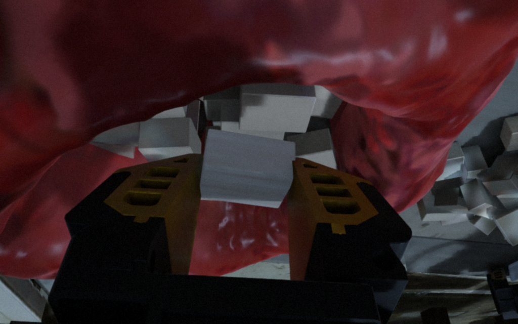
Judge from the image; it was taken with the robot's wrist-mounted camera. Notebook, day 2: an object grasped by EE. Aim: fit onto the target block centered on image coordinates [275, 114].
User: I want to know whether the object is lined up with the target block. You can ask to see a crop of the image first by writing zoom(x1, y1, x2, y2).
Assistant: zoom(110, 0, 350, 240)
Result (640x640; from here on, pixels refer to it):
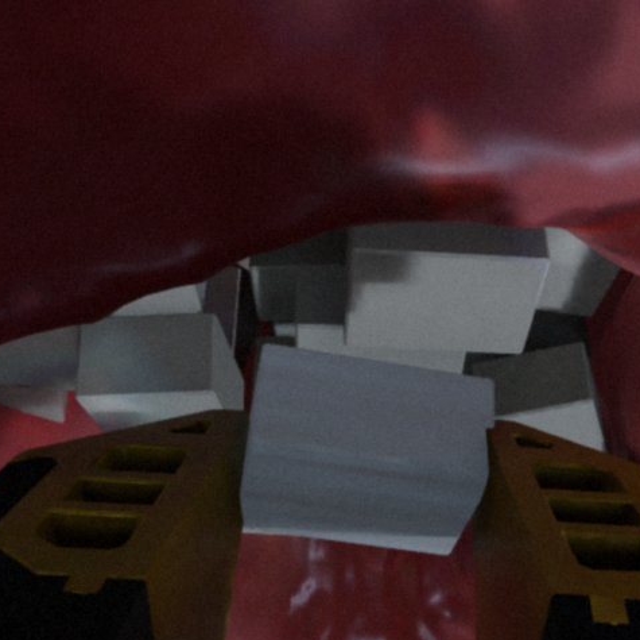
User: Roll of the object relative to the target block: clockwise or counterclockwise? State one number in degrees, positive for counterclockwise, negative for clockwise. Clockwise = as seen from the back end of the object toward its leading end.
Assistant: -7
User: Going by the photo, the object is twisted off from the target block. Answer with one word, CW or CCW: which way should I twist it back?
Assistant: CCW
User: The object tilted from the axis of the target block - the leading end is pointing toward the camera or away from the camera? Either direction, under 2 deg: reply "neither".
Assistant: neither
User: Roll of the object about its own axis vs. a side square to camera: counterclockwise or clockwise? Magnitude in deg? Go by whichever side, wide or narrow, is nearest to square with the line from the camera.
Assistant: Clockwise, 9 deg
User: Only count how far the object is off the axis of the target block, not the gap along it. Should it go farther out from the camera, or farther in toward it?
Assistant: Farther out from the camera, 12.7 mm.
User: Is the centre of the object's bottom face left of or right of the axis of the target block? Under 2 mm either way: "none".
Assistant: Left
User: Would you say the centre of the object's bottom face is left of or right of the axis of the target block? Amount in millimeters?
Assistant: Left, 14.0 mm
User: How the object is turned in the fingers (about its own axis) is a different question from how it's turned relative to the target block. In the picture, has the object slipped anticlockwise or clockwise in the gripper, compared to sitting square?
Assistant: clockwise
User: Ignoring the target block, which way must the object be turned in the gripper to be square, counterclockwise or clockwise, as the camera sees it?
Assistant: It must be turned counterclockwise in the gripper.
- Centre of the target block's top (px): (442, 306)
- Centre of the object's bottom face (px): (364, 408)
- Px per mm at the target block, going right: 5.4
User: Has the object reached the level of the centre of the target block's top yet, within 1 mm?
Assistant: No
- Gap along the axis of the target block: 32.0 mm
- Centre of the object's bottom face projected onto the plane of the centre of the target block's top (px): (363, 261)
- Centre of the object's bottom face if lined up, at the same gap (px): (450, 449)
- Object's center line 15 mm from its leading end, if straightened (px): (364, 488)
